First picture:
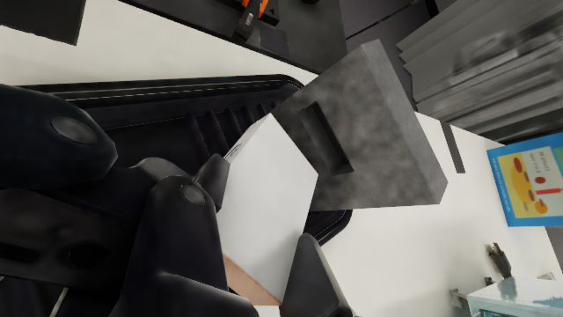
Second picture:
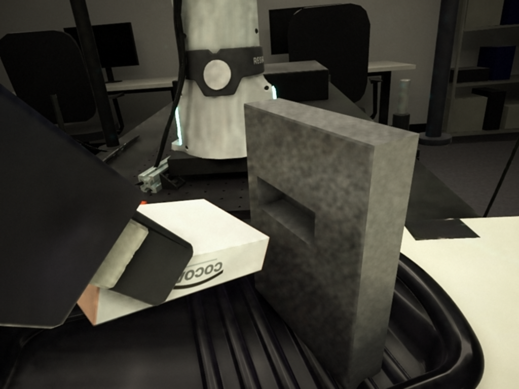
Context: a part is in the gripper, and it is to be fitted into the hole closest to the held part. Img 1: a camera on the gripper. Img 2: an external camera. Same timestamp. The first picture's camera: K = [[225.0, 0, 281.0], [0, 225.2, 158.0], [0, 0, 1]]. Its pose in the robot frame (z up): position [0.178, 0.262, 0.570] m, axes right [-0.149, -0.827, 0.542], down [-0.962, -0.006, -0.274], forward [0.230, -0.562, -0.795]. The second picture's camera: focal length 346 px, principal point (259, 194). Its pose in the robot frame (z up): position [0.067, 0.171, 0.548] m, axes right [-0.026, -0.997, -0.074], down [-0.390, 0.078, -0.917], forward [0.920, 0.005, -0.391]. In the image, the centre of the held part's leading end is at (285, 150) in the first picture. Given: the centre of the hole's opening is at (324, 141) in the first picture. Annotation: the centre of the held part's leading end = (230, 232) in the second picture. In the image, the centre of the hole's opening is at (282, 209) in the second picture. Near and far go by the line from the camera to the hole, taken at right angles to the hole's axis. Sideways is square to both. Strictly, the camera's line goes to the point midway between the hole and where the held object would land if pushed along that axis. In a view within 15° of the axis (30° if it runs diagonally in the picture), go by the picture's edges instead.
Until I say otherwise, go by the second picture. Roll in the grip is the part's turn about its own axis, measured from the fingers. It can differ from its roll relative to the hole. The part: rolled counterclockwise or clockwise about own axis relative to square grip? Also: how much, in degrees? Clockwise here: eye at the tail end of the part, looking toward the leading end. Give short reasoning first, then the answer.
Across its leading end, its midline runs from (227, 247) to (234, 216)
Square in the fingers, that would run from (228, 248) to (232, 215)
So it's rolled about 6° clockwise
So: clockwise, 6 degrees
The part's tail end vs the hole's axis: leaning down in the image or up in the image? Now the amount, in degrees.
up, 6 degrees
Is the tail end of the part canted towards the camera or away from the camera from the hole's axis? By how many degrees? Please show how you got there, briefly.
If it were straight, the part would be seen about 70° from end-on
It's seen about 48° from end-on
Its tail end leans 70 - 48 = 22° towards the camera, so its leading end points away from the camera
So: towards, 22 degrees
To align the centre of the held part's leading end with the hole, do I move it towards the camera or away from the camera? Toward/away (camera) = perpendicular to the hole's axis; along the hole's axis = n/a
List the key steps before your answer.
The second picture: leading end at (230, 232), hole at (282, 209)
The first picture: leading end at (285, 150), hole at (324, 141)
Let g be the gap along the axis, d the offset away from the second picture's camera, and s the offset downward in the second picture
s ≈ 2.5 mm
In the second picture it looks 27.0 mm out along the axis: 0.87 g + 0.48 d = 27.0
In the first picture it looks -9.5 mm across the axis (down is positive): -0.93 d + 0.36 s = -9.5
Solving: g = 24.9 mm, d = 11.2 mm
So: towards
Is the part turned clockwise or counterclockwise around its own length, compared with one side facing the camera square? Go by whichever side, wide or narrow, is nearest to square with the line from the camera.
clockwise
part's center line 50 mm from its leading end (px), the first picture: (250, 218)
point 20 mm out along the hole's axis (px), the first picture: (305, 155)
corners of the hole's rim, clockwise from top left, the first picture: (296, 112), (316, 100), (354, 171), (332, 176)
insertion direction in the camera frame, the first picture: [0.65, -0.46, 0.60]
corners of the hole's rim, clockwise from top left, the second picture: (257, 175), (315, 212), (314, 248), (258, 206)
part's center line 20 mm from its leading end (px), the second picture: (197, 238)
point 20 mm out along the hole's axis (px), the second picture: (246, 221)
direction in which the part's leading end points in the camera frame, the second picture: [0.67, -0.06, 0.74]
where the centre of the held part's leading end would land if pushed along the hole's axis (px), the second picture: (274, 217)
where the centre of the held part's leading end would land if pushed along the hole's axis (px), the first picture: (309, 134)
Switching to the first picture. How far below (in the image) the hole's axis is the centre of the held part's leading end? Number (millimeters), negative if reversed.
-9.2
